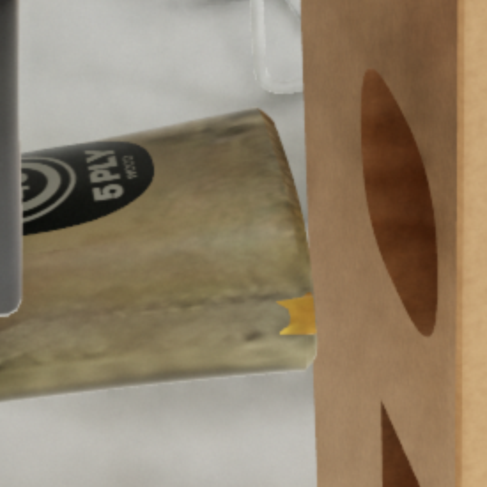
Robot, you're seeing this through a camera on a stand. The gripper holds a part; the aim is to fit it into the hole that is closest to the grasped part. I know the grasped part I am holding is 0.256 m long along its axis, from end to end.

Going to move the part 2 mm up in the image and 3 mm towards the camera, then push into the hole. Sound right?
Not yet. That move goes the wrong way. Tilt the part's back end 5° towards the camera, pivoting on its leading end. Shift the part 2 mm up in the image and 3 mm away from the camera. Then push it straight in.
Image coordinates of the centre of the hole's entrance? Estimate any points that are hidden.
(397, 201)
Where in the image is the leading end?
(295, 235)
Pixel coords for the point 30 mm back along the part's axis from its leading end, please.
(40, 270)
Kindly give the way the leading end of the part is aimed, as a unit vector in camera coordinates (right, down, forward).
[0.99, -0.14, 0.07]
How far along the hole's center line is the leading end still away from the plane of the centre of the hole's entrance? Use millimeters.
13 mm
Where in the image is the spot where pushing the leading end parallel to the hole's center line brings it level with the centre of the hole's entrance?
(406, 218)
